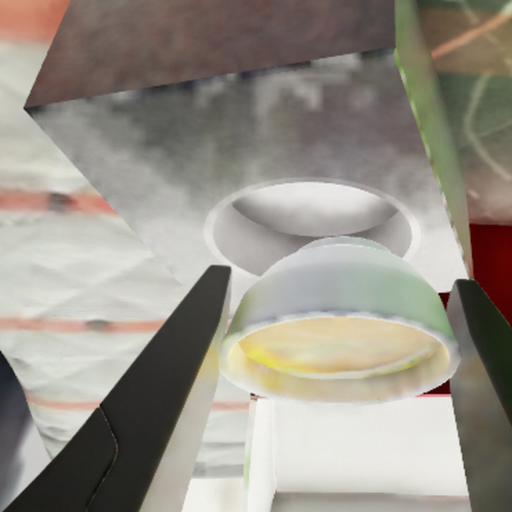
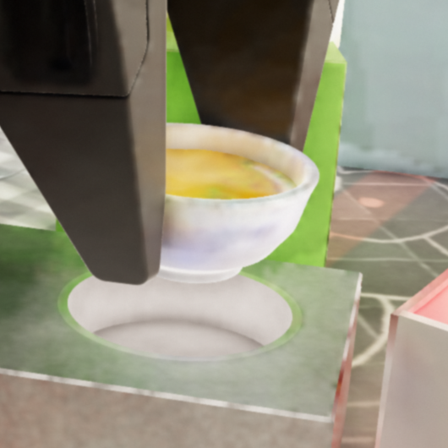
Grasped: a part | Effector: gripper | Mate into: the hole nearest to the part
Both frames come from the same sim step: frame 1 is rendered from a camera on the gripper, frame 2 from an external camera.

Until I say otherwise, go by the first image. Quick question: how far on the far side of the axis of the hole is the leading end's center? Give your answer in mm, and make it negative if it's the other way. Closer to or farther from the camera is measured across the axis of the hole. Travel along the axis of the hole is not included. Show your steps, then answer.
The first image: leading end at (344, 260), hole at (313, 238)
The second image: leading end at (188, 262), hole at (180, 306)
Let g be the gap along the axis, d the offset away from the first image's camera, and s the offset to the right in the first image
s ≈ 6.1 mm
In the first image it looks 3.8 mm out along the axis: 0.87 g + 0.49 d - 0.01 s = 3.8
In the second image it looks 0.8 mm across the axis (right is positive): 0.89 d + 0.45 s = 0.8
Solving: g = 5.7 mm, d = -2.2 mm
So: -2.2

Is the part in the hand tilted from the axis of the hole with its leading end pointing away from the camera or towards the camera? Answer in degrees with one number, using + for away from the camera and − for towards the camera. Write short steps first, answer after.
Leading end at (344, 260)
10 mm back along its center line: (342, 313)
If it were straight, that would be at (342, 312)
The difference has a component of 0.4 px away from the camera
At about 2.53 px/mm, that's 0.4 / 2.53 = 0.2 mm
Its tail end leans asin(0.2 / 10) = 1° that way, so its leading end points towards the camera
So: -1

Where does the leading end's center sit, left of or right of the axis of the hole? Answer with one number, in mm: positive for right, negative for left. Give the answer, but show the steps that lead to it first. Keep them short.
Leading end at (344, 260), hole at (313, 238)
Gap along the axis ≈ 5.7 mm
Pushed straight in, it lands at (345, 233)
Its miss has a component of 31.7 px right
Scale that way ≈ 5.16 px/mm
Offset = 31.7 / 5.16 = 6.1 mm
So: 6.1
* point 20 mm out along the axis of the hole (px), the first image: (305, 342)
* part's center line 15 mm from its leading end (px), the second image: (195, 181)
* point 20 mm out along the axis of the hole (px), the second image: (188, 197)
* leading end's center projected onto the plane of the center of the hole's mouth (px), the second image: (185, 292)
